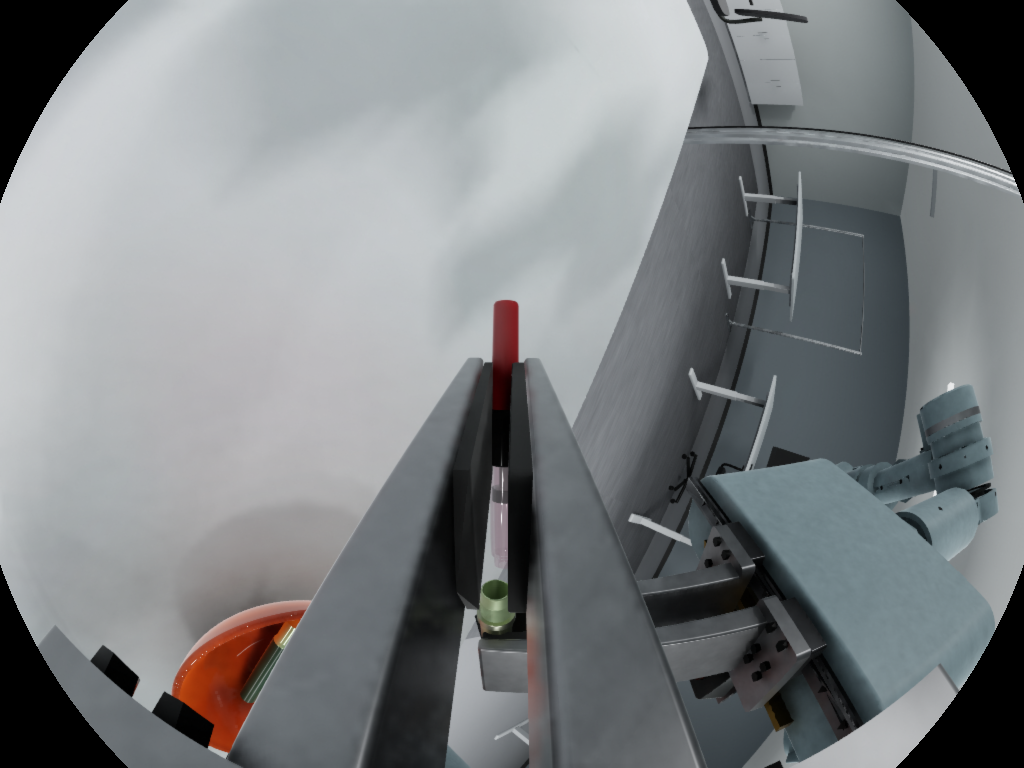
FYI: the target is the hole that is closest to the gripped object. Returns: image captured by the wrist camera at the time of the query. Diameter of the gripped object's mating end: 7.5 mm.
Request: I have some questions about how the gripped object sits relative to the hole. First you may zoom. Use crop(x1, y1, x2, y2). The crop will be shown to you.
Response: crop(400, 460, 570, 630)
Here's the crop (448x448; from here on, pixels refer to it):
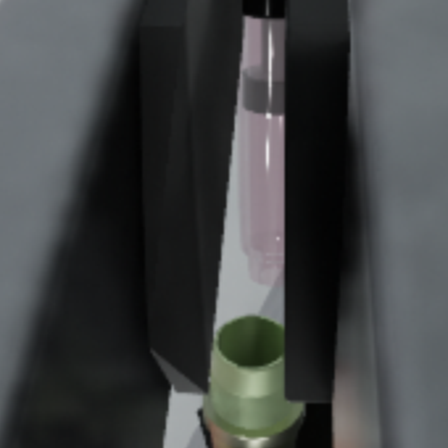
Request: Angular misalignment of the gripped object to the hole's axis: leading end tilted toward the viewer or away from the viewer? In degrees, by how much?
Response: 16° toward
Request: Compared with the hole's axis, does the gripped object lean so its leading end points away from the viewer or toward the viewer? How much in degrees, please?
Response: 16° toward
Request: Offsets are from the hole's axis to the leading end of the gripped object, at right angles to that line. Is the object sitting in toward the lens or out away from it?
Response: out
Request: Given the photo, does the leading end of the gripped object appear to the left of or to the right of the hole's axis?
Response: right
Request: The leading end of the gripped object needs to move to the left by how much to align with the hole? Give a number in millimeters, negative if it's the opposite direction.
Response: 2
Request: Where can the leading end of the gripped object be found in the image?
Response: (274, 274)
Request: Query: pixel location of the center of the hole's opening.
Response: (252, 341)
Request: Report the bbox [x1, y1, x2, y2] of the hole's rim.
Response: [217, 316, 287, 367]
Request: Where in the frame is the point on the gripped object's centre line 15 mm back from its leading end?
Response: (274, 147)
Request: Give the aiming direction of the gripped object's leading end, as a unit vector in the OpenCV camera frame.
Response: [-0.01, 1.00, 0.03]
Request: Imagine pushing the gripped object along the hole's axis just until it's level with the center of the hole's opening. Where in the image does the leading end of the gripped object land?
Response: (274, 295)
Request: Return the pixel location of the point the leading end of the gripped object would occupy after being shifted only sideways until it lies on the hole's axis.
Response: (251, 320)
